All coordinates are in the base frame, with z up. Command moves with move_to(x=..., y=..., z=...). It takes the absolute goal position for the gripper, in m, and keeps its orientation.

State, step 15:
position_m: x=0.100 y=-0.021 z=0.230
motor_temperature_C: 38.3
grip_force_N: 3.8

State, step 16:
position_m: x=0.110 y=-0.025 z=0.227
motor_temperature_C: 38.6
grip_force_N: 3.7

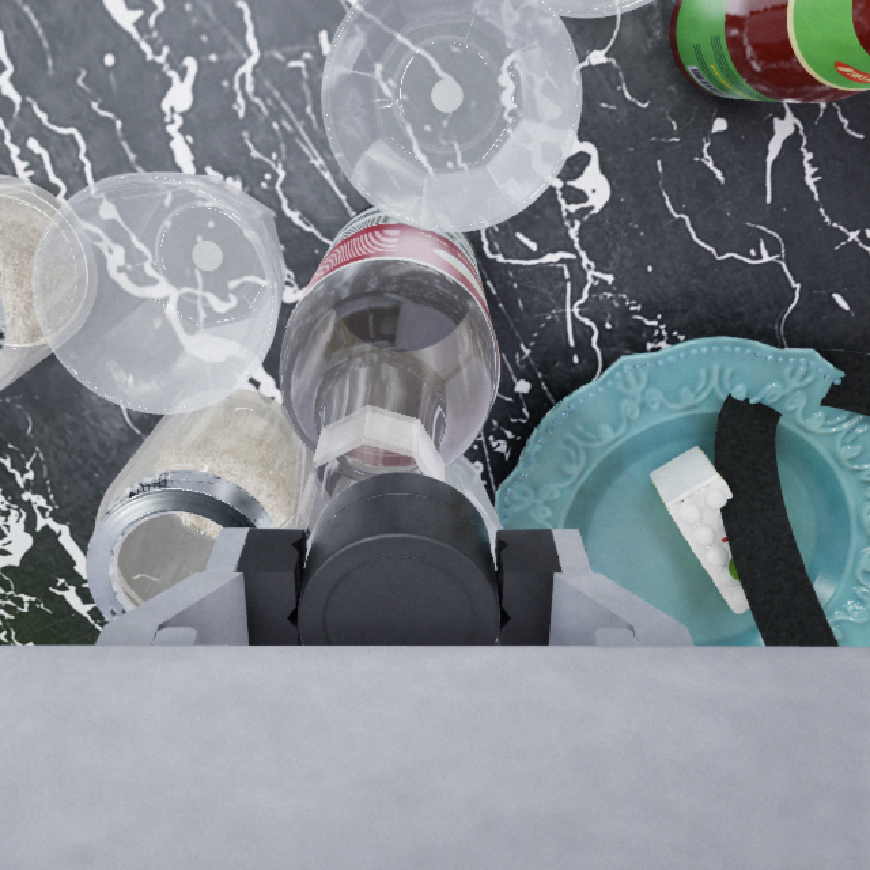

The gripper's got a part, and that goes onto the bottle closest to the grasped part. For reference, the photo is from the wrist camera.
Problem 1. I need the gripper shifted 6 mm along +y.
move_to(x=0.110, y=-0.019, z=0.227)

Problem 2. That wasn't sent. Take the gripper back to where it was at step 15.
move_to(x=0.100, y=-0.021, z=0.230)
